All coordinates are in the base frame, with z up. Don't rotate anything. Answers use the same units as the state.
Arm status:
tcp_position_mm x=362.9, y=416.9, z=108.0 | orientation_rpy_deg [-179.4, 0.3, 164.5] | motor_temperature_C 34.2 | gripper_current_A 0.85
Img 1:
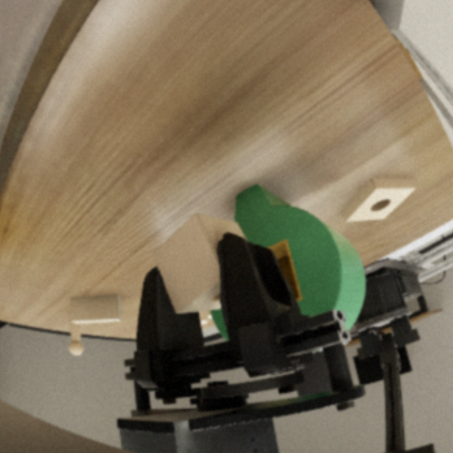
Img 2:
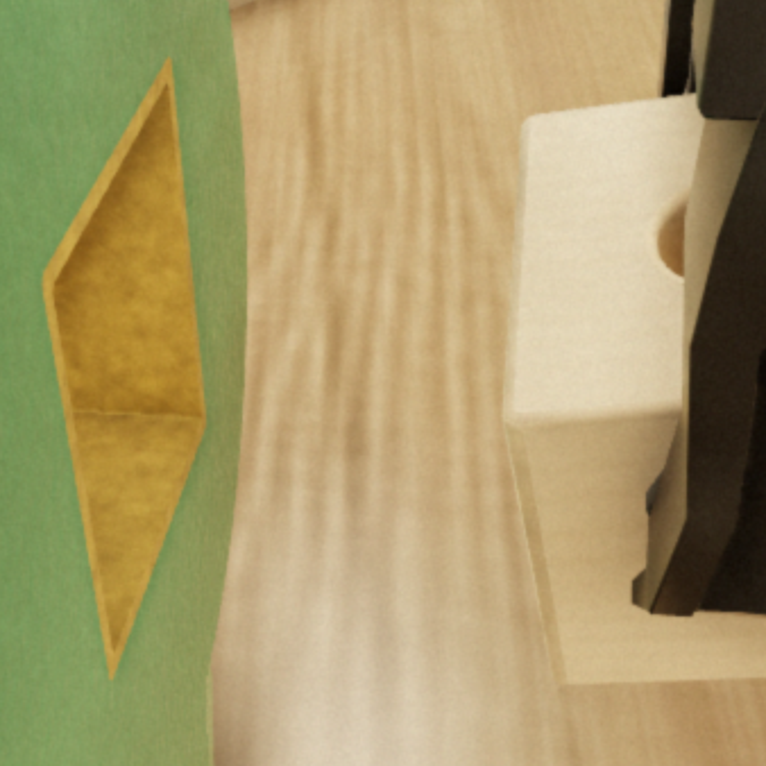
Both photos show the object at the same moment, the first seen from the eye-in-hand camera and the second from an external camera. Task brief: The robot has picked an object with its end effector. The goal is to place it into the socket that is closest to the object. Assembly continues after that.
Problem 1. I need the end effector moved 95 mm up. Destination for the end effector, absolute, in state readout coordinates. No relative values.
x=362.9, y=416.9, z=203.0
